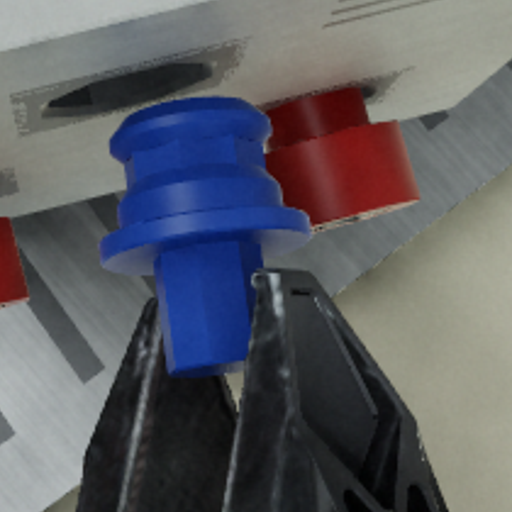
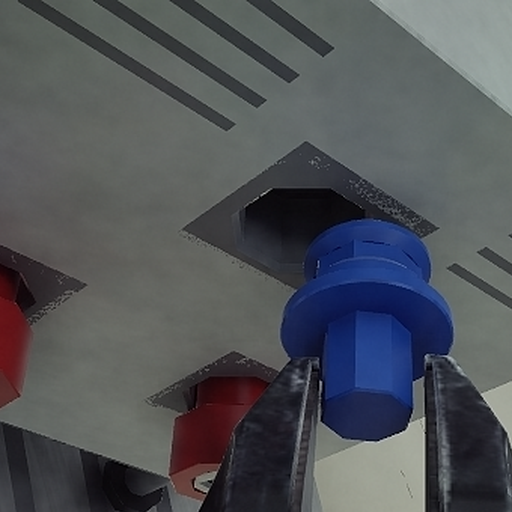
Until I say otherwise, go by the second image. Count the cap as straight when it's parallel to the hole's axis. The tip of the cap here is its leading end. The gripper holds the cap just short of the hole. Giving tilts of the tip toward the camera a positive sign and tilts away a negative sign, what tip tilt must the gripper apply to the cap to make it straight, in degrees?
+9°

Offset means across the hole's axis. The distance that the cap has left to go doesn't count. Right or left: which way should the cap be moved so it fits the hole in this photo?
left

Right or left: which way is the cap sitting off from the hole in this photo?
right

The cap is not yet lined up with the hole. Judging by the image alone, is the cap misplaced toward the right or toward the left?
Toward the right

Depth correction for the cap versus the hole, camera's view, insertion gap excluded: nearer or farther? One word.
farther
